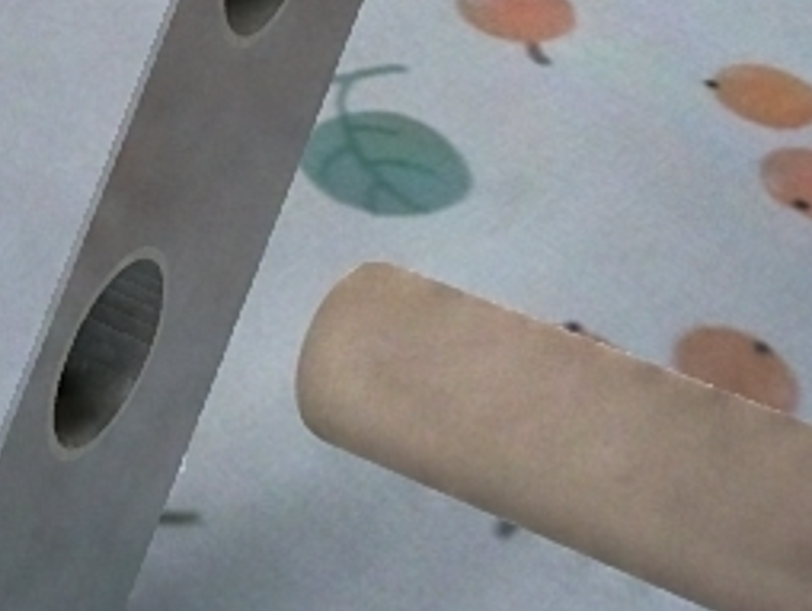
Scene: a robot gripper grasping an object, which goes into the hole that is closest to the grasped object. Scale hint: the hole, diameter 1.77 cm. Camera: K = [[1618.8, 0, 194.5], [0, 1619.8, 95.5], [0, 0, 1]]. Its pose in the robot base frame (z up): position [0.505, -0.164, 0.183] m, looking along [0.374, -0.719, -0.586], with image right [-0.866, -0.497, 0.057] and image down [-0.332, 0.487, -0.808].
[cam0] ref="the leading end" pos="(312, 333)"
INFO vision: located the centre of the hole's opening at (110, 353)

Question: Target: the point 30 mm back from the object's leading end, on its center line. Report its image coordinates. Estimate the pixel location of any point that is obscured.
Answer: (653, 472)
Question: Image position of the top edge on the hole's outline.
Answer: (152, 259)
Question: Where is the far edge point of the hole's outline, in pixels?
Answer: (144, 365)
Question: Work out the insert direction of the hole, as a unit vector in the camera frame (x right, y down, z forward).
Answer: [-0.87, -0.33, 0.37]
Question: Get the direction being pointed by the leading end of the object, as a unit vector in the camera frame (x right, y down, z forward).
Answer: [-0.87, -0.31, 0.38]
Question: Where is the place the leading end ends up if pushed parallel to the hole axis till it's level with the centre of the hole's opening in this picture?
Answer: (166, 269)
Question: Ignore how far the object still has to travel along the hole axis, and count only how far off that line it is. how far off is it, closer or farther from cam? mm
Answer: farther, 4.1 mm
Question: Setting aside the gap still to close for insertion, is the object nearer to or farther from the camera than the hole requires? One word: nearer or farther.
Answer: farther
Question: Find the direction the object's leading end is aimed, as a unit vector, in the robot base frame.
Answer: [1.00, 0.01, -0.02]
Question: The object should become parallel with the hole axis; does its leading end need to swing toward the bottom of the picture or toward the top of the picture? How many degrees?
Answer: Up, 1°
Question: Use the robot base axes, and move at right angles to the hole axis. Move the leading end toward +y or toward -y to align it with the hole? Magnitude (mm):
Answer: +y, 9.1 mm
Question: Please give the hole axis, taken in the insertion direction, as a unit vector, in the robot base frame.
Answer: [1.00, 0.00, 0.00]
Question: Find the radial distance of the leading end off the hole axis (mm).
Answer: 9.6 mm
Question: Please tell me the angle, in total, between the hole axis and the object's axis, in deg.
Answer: 1°
